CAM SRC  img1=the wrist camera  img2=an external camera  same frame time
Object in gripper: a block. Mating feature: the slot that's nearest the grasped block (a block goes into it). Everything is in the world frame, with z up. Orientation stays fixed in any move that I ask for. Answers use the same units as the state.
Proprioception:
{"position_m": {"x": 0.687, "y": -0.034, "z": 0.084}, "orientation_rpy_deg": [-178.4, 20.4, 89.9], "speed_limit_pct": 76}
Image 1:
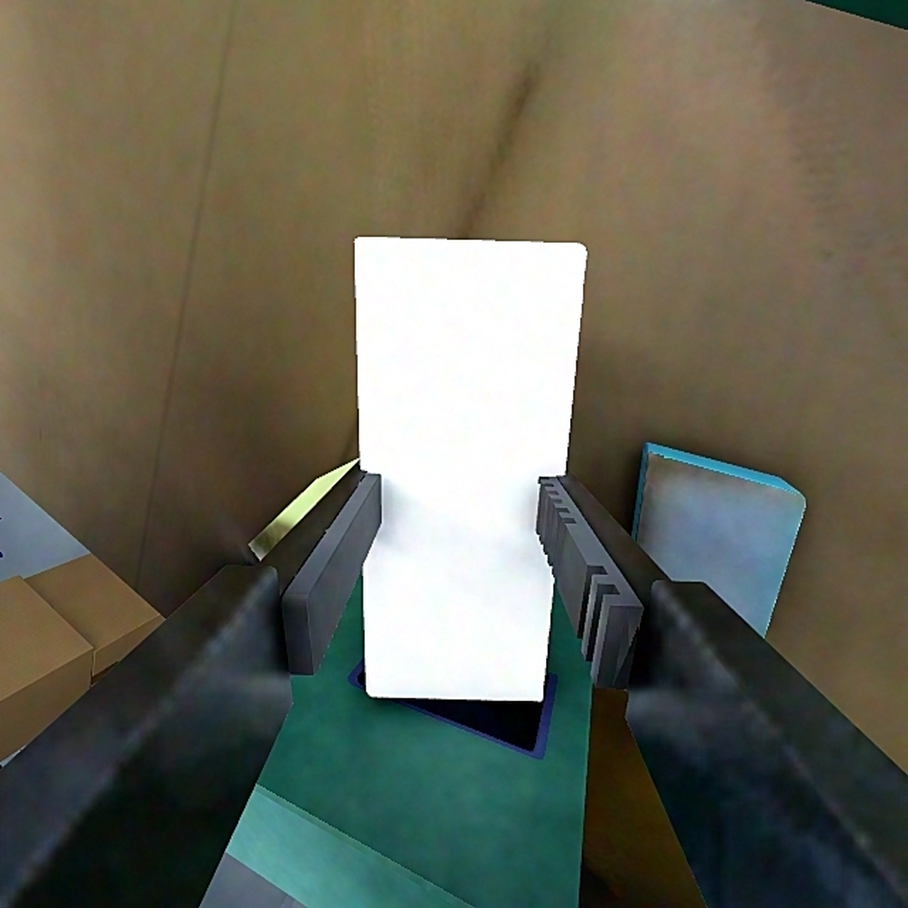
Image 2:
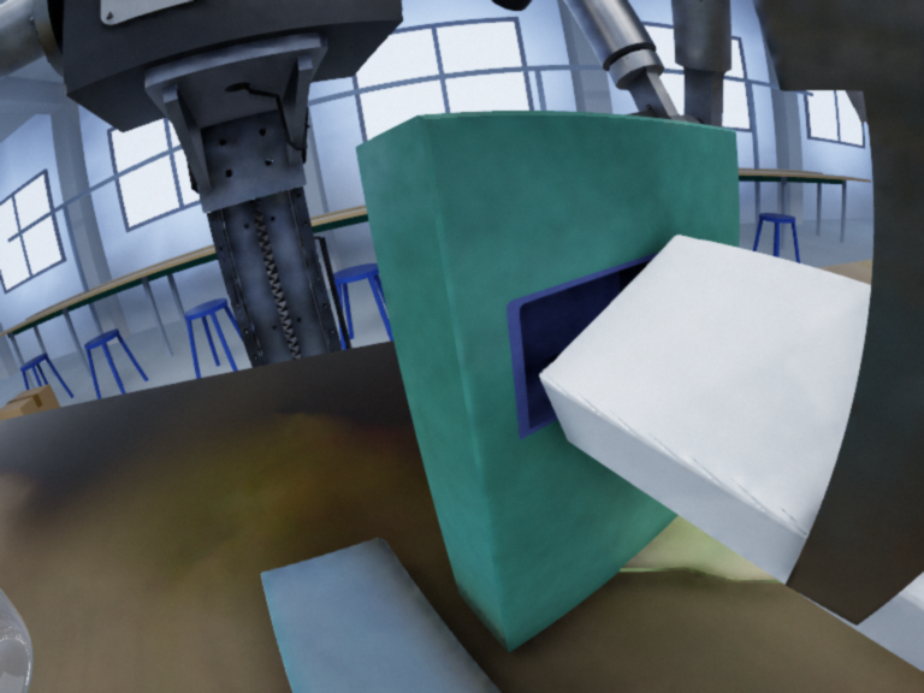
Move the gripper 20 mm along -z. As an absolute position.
{"x": 0.687, "y": -0.034, "z": 0.064}
